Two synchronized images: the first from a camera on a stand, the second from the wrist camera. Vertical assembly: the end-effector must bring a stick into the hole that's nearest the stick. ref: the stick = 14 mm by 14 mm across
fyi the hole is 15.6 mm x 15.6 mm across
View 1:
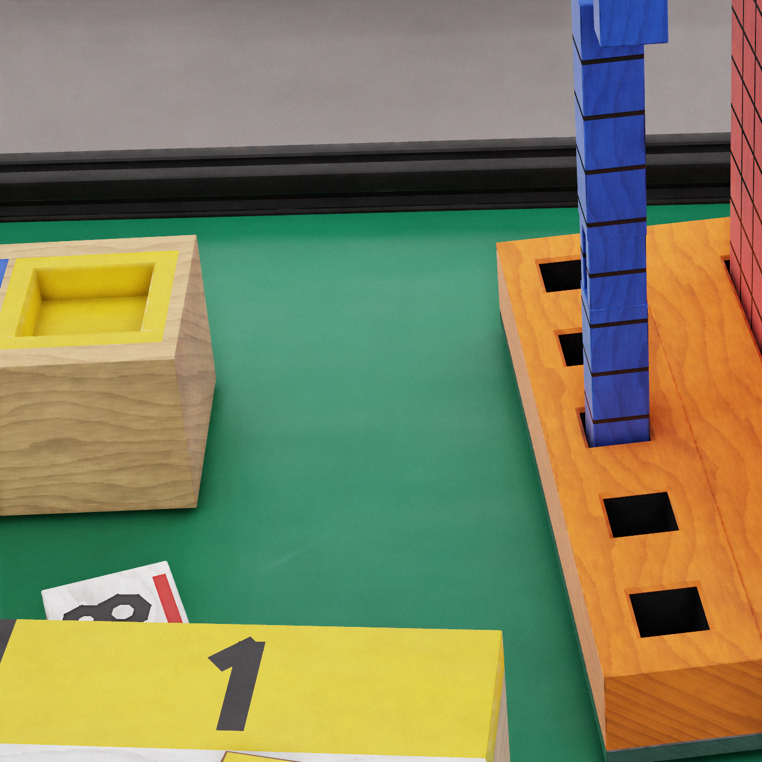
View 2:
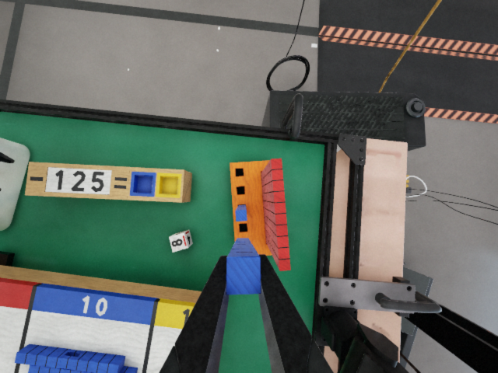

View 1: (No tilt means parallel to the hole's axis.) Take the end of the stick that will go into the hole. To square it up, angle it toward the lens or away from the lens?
Away from the lens
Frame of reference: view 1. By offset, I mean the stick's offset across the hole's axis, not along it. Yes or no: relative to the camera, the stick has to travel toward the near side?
Yes
